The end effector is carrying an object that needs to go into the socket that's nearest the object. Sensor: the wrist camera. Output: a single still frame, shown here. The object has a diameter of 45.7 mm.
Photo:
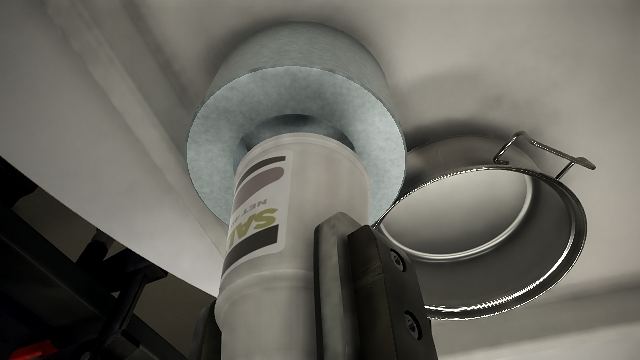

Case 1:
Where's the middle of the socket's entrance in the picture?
(296, 170)

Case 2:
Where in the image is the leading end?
(302, 189)

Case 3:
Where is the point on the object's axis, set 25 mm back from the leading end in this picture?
(298, 244)

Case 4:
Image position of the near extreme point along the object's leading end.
(308, 131)

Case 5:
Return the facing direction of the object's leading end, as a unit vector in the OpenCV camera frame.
[0.02, -0.62, 0.78]

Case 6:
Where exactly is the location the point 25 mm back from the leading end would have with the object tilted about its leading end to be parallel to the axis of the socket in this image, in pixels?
(299, 242)

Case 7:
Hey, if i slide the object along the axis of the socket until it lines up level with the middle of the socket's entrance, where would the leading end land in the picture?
(304, 165)

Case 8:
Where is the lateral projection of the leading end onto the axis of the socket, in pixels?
(293, 195)

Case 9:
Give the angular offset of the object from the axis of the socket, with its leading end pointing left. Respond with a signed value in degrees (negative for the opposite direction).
0

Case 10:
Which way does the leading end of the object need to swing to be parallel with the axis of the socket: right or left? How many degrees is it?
0°

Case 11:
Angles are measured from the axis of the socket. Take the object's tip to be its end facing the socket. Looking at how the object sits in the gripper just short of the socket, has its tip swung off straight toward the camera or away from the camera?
Its tip has swung 2° toward the camera.

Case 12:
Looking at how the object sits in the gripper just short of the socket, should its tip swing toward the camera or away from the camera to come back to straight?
Its tip should swing 2° away from the camera.

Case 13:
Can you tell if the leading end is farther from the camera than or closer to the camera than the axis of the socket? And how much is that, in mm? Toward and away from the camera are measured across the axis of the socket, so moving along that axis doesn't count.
2.8 mm closer
